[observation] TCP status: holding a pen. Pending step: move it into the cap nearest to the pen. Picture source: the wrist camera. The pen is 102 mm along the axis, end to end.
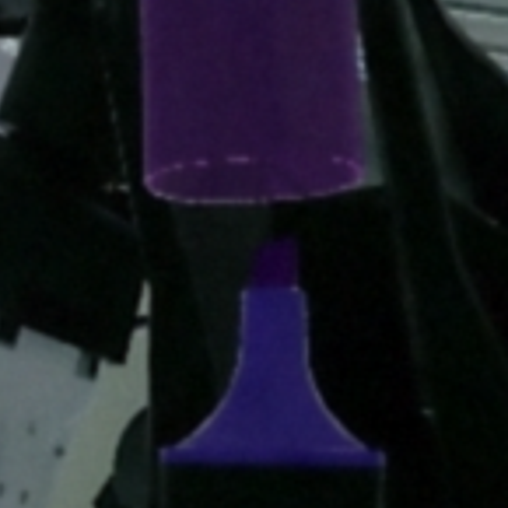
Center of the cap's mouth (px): (255,180)
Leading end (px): (276,236)
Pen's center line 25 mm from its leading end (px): (272,442)
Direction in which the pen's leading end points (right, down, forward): [0.02, -1.00, -0.07]
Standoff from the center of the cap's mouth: 7.1 mm
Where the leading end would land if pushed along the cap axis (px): (274,178)
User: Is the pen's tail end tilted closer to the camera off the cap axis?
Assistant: No
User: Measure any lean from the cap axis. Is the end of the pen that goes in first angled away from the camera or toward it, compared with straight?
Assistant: toward
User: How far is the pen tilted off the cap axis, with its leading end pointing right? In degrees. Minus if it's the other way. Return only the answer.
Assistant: 3
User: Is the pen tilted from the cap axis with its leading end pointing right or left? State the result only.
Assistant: Right
